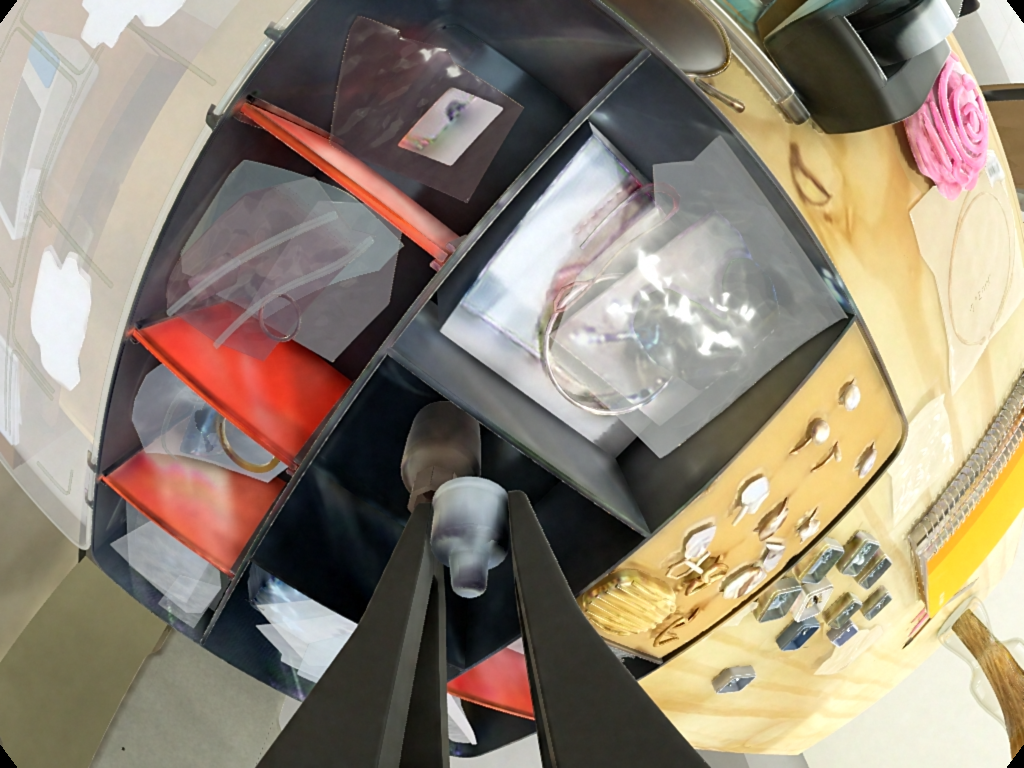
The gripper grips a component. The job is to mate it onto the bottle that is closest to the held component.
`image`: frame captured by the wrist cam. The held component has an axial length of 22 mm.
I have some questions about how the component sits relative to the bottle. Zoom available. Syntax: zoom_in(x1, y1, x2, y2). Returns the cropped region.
zoom_in(330, 370, 570, 610)
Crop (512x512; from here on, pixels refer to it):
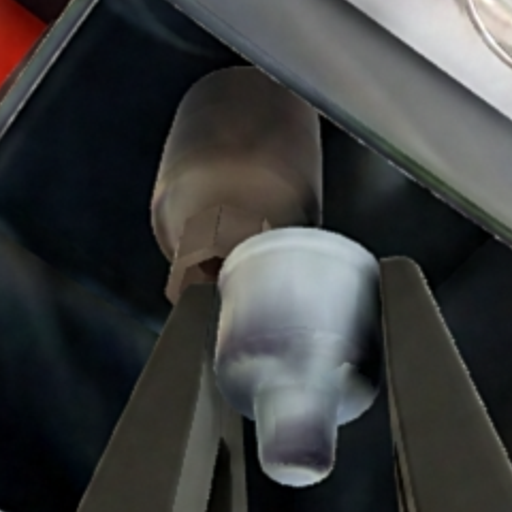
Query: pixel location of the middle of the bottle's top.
(221,292)
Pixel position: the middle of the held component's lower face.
(303,283)
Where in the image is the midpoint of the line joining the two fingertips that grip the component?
(302,303)
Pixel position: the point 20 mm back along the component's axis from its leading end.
(298,455)
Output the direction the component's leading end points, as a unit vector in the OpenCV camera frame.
[-0.04, -0.55, 0.83]
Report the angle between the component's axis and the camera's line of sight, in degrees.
49 deg
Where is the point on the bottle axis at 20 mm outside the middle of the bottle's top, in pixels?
(200,420)
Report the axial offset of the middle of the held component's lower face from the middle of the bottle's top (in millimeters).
6.4 mm
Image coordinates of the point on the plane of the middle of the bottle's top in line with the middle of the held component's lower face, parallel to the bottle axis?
(305,247)
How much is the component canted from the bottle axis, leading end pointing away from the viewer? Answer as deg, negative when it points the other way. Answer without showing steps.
-12
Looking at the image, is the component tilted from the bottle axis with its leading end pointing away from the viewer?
no
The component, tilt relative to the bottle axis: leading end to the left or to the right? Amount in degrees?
left, 2 deg
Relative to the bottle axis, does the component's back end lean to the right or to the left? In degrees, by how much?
right, 2 deg
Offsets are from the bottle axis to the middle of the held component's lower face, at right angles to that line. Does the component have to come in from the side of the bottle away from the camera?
No
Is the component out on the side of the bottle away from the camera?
No
